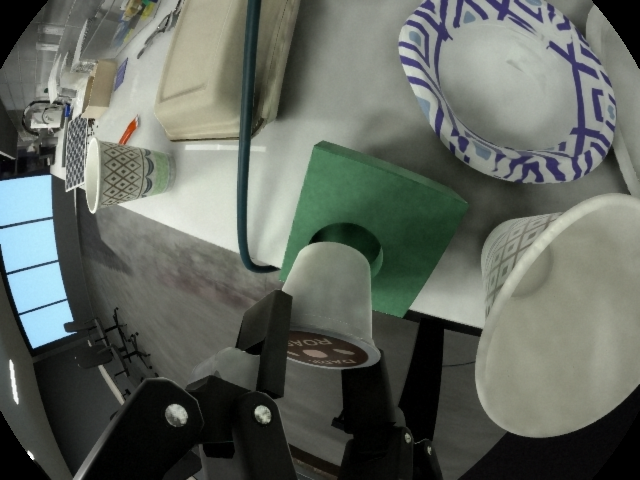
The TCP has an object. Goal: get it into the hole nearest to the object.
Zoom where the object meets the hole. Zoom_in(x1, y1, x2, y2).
zoom_in(210, 130, 480, 400)
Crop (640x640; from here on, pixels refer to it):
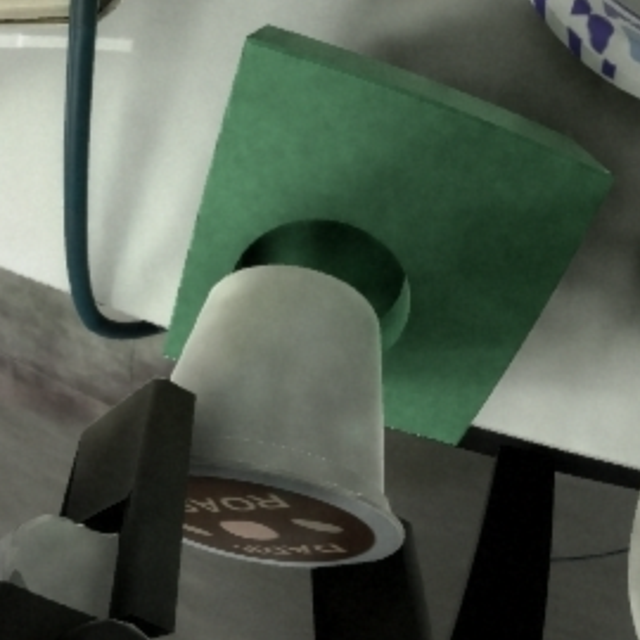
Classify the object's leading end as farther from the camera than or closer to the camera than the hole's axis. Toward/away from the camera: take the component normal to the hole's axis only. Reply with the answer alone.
Closer
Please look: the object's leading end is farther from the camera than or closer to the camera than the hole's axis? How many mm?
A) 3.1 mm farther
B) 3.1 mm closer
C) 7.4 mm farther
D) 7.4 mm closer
B
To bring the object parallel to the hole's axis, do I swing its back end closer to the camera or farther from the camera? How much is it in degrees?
Closer, 18.7°
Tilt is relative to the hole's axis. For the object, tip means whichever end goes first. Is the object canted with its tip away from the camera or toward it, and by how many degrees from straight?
Tip toward the camera, 18.7°
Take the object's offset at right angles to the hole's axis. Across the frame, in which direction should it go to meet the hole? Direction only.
right
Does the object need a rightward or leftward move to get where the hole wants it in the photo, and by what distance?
Rightward, 5.2 mm
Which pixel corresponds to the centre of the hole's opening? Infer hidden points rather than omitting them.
(318, 302)
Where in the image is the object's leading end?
(291, 324)
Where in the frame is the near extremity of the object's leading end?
(299, 264)
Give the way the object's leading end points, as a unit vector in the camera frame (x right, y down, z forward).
[0.18, -0.71, 0.68]
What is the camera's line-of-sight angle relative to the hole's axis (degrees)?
31.7°
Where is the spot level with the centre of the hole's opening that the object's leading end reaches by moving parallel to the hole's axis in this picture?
(298, 287)
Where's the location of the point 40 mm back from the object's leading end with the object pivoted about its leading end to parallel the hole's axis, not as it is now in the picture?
(263, 465)
